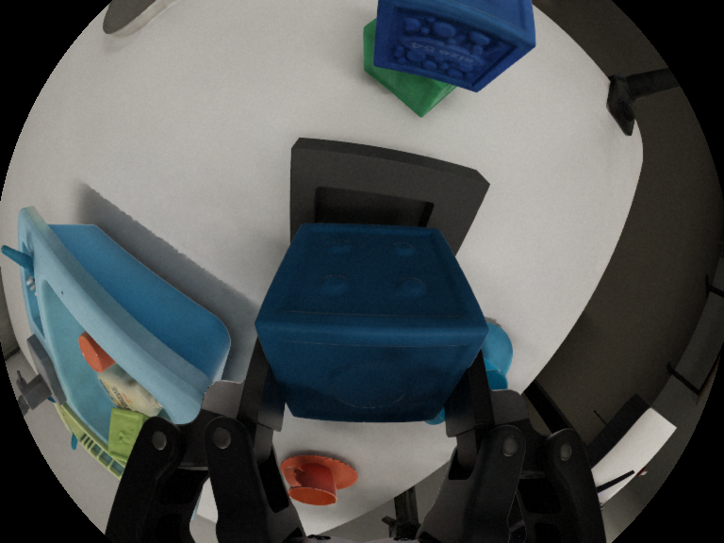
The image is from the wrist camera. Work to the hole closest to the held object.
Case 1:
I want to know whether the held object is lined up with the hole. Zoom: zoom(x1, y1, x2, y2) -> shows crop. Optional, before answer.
zoom(210, 80, 570, 440)
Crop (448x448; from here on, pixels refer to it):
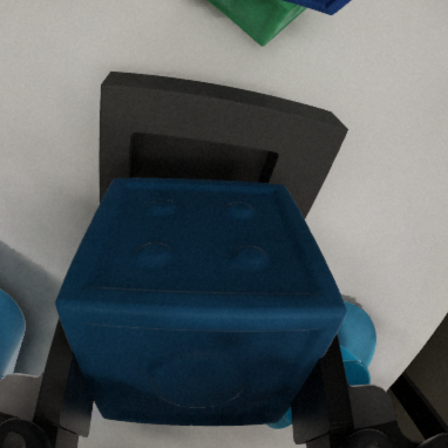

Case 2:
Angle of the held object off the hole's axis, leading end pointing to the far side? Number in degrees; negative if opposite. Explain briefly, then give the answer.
If it were straight, the held object would be seen about 47° from end-on
It's seen about 37° from end-on
Its back end leans 47 - 37 = 10° to the near side, so its leading end points to the far side
Answer: 10

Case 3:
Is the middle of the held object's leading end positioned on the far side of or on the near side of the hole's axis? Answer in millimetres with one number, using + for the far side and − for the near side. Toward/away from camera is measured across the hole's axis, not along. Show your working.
Leading end at (195, 248), hole at (194, 200)
Gap along the axis ≈ 27.0 mm
Pushed straight in, it lands at (193, 200)
Its miss has a component of 0.5 px to the far side
Scale that way ≈ 1.89 px/mm
Offset = 0.5 / 1.89 = 0.3 mm
Answer: 0.3

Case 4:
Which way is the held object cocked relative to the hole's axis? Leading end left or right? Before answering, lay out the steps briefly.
Leading end at (195, 248)
50 mm back along its center line: (195, 374)
If it were straight, that would be at (203, 387)
The difference has a component of 6.6 px left
At about 4.02 px/mm, that's 6.6 / 4.02 = 1.6 mm
Its back end leans asin(1.6 / 50) = 2° that way, so its leading end points right
Answer: Right

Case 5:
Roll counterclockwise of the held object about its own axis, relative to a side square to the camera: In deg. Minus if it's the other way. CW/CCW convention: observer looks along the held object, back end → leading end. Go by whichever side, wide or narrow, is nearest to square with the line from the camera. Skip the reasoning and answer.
-3

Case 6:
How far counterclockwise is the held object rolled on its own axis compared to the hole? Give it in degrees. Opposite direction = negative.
8

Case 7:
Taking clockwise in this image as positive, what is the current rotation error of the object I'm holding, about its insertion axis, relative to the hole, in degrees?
-8°
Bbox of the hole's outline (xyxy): [124, 131, 279, 251]
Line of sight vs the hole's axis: 38°
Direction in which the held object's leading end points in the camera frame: [0.02, -0.58, 0.81]
